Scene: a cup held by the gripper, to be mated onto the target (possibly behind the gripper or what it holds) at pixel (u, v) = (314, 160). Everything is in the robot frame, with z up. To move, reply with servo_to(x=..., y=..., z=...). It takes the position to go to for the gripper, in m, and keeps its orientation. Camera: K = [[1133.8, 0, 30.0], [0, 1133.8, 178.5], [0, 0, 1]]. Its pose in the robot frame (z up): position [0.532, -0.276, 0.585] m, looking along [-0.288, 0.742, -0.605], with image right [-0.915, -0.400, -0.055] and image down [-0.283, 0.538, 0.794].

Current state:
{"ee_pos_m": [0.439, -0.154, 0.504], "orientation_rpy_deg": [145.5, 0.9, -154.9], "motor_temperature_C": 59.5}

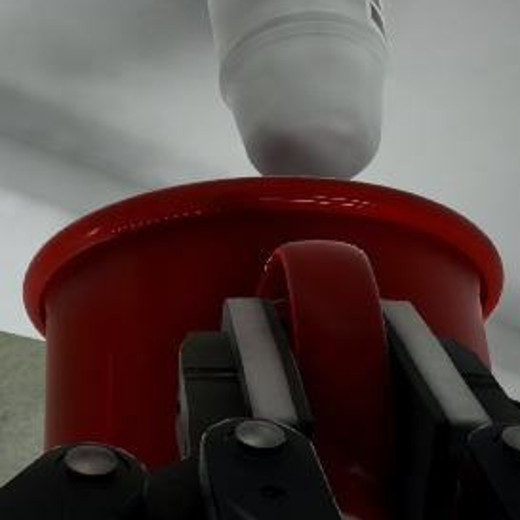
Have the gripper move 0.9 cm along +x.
servo_to(x=0.448, y=-0.154, z=0.504)
